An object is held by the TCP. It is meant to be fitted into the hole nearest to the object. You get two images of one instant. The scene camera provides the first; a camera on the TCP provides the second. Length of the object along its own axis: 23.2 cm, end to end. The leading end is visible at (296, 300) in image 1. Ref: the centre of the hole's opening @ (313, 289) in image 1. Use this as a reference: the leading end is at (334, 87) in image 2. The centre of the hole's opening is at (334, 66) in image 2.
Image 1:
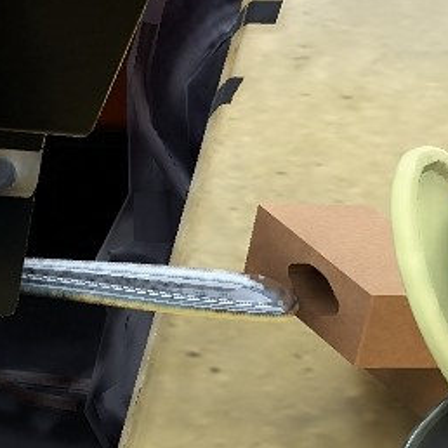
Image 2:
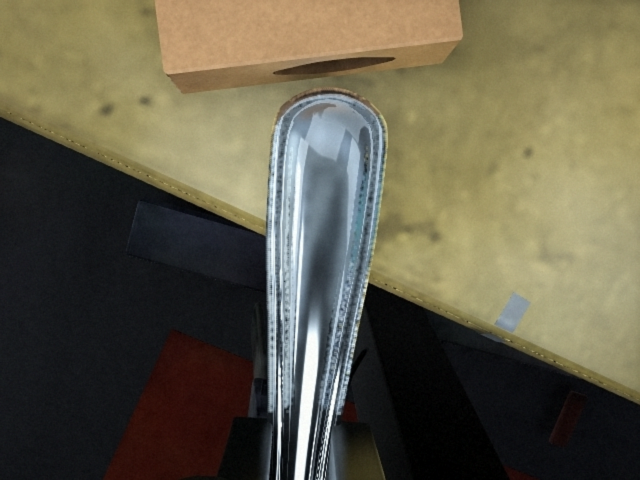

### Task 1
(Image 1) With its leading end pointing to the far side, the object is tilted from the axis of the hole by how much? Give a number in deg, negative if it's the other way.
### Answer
-12
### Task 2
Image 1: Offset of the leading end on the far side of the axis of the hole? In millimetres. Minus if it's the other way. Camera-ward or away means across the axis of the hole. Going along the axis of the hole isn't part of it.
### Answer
1.2
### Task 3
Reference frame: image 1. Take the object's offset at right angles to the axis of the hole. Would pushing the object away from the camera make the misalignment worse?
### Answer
Yes
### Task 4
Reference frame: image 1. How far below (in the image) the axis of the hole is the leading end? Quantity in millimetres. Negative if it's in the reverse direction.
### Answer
2.4
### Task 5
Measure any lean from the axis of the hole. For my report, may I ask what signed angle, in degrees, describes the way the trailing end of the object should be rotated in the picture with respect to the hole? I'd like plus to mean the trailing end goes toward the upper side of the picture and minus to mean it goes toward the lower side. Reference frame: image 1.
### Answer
-4°
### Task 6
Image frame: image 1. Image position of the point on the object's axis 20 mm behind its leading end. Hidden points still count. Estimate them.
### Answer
(202, 292)
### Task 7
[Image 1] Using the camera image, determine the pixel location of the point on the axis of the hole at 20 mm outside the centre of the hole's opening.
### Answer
(227, 288)
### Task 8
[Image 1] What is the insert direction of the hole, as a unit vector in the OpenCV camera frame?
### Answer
[0.85, 0.01, 0.52]
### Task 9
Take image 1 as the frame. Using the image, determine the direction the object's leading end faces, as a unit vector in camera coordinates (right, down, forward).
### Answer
[0.94, 0.09, 0.34]
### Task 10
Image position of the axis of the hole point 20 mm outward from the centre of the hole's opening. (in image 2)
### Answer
(348, 179)
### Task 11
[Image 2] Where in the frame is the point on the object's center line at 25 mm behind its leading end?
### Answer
(321, 226)
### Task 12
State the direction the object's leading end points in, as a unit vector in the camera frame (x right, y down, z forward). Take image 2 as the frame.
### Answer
[0.09, -1.00, 0.00]
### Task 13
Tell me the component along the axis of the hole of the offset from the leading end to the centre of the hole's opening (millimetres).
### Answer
3.2
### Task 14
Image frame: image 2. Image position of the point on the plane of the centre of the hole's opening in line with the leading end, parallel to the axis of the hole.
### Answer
(332, 69)
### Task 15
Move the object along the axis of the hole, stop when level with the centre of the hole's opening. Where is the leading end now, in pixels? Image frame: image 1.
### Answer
(309, 300)
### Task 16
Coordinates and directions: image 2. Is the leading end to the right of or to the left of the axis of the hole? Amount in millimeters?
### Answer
0.4 mm left
